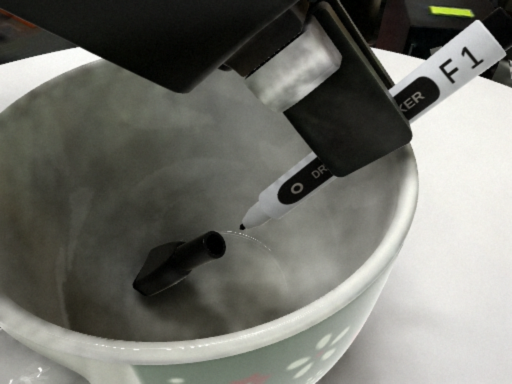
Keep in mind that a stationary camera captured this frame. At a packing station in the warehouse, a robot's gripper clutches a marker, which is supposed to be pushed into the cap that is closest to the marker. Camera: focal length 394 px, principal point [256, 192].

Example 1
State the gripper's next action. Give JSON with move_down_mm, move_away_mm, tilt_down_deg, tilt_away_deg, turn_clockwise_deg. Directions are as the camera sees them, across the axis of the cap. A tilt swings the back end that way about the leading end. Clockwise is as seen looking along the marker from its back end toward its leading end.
{"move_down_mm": 1.2, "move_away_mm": -1.9, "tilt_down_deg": 10, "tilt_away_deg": -4, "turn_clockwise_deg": 0}
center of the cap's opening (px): [215, 244]
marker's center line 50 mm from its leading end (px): [355, 140]
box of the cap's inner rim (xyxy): [206, 234, 223, 254]
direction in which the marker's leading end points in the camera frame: [-0.64, 0.52, 0.56]
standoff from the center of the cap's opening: 12.1 mm
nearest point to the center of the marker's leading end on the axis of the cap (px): [237, 234]
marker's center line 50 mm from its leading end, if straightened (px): [367, 170]
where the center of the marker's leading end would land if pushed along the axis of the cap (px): [217, 239]
